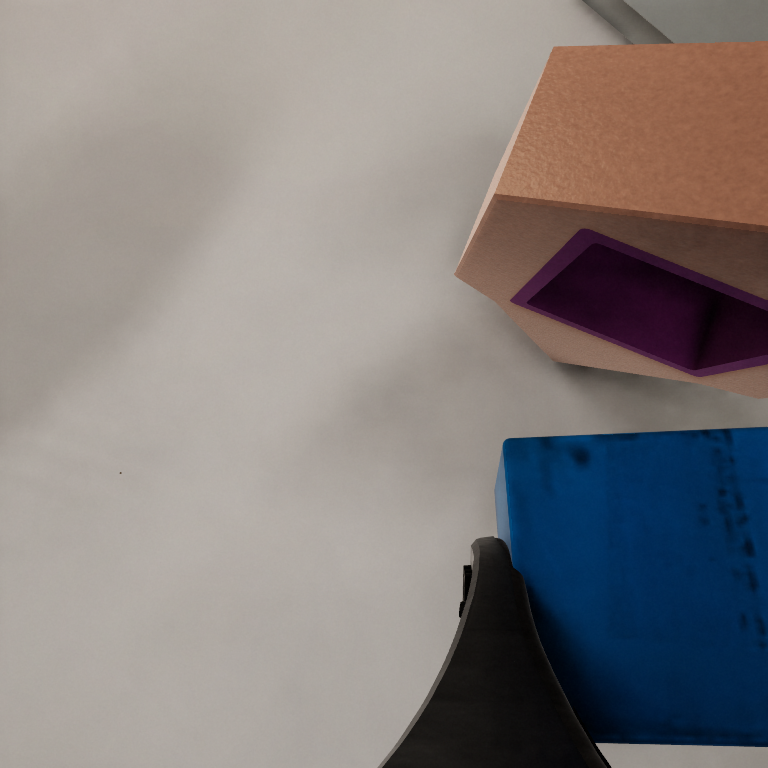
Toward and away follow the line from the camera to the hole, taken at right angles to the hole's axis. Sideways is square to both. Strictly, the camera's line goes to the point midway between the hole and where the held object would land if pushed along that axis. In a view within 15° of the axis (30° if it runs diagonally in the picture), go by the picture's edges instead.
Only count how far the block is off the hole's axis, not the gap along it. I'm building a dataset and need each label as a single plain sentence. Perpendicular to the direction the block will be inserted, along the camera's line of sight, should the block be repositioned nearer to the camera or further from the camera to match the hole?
It should be repositioned further from the camera.
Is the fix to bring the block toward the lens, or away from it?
Away from the lens, 5.3 mm.
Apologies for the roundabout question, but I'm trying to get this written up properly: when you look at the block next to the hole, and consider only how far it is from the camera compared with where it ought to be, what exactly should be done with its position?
Move it farther from the camera
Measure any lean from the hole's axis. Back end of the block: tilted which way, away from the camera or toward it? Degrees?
Toward the camera, 7°
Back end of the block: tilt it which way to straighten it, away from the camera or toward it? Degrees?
Away from the camera, 7°
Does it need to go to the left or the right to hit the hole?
left
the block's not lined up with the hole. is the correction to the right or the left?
to the left
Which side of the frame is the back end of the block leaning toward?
Right
